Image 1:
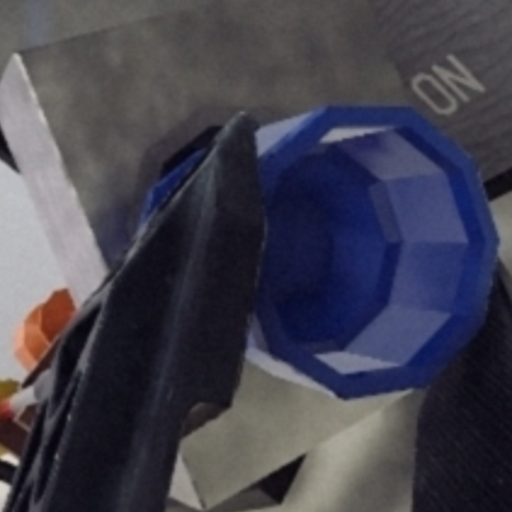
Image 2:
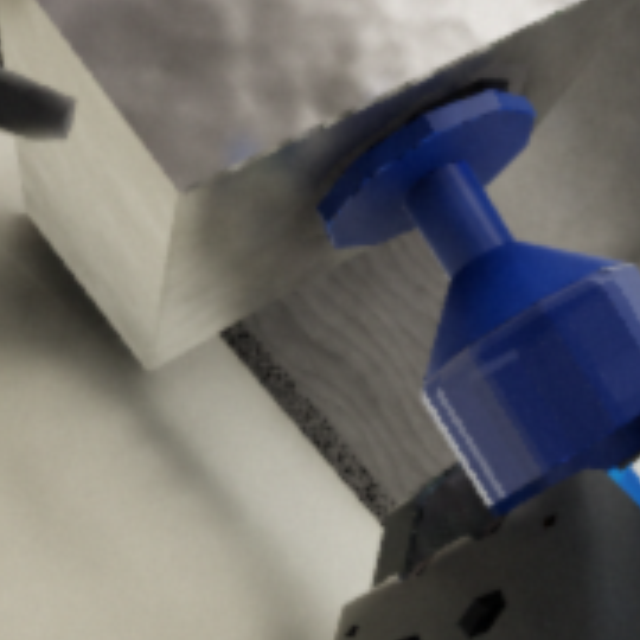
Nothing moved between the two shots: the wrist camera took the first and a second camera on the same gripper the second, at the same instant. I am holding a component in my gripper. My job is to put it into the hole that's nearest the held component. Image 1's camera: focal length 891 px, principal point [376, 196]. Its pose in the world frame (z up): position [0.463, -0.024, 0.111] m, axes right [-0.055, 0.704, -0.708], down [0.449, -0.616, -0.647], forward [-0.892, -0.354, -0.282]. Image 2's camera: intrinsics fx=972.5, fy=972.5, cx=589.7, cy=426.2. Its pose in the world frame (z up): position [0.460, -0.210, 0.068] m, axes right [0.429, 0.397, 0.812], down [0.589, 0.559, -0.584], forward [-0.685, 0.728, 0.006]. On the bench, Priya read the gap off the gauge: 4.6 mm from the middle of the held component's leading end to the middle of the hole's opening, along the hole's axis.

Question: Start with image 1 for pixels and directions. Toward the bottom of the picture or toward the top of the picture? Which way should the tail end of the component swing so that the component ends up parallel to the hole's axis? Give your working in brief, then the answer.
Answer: Leading end at [233, 247]
50 mm back along its center line: [338, 248]
If it were straight, that would be at [338, 215]
The difference has a component of 32.1 px toward the bottom of the picture
At about 5.99 px/mm, that's 32.1 / 5.99 = 5.4 mm
Its tail end leans asin(5.4 / 50) = 6° that way, so its leading end points toward the top of the picture
So: Up

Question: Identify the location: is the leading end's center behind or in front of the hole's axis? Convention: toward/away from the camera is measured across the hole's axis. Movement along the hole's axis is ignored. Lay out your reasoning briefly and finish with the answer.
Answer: Image 1: leading end at [233, 247], hole at [248, 219]
Image 2: leading end at [423, 164], hole at [414, 153]
Let g be the gap along the axis, d the offset away from image 1's camera, and s the offset downward in image 1
s ≈ 4.7 mm
In image 1 it looks -5.1 mm out along the axis: 0.38 g + 0.92 d - 0.03 s = -5.1
In image 2 it looks 2.4 mm out along the axis: 0.97 g + 0.2 d - 0.13 s = 2.4
Solving: g = 4.6 mm, d = -7.3 mm
So: In front

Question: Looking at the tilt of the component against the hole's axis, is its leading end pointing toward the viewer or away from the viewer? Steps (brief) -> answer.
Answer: If it were straight, the component would be seen about 21° from end-on
It's seen about 20° from end-on
Its tail end leans 21 - 20 = 1° toward the viewer, so its leading end points away from the viewer
So: Away
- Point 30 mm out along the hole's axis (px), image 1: [304, 198]
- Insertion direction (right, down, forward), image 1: [-0.49, 0.16, 0.86]
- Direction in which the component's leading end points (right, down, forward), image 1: [-0.49, 0.05, 0.87]
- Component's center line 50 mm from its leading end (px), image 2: [567, 399]
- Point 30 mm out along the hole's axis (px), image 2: [507, 283]
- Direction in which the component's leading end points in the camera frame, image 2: [-0.52, -0.85, 0.00]
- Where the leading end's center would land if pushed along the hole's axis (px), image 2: [408, 143]
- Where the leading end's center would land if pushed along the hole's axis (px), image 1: [226, 249]

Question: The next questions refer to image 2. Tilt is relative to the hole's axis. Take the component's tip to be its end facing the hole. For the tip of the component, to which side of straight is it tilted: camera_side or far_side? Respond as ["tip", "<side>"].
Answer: ["tip", "far_side"]
